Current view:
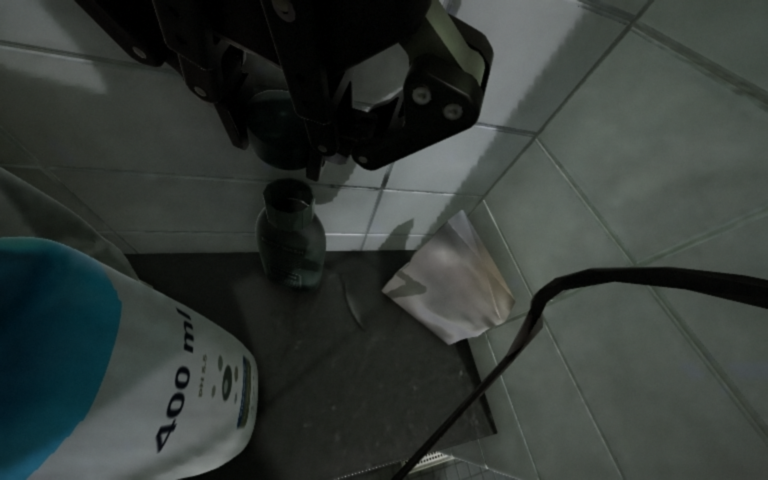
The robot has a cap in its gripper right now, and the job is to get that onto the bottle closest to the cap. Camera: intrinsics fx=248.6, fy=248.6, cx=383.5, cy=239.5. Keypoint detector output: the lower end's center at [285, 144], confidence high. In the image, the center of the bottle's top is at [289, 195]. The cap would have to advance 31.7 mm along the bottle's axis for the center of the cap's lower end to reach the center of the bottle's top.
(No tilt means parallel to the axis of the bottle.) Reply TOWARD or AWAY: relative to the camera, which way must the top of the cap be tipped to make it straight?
AWAY

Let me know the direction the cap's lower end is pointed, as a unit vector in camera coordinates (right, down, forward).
[-0.34, 0.28, 0.90]

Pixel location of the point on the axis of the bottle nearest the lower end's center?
[287, 157]

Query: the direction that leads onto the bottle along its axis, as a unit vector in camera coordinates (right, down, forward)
[-0.26, 0.54, 0.80]

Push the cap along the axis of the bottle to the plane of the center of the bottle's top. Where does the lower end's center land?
[288, 183]

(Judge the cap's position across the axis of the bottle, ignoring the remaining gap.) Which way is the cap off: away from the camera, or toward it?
away

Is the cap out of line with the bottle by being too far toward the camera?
No
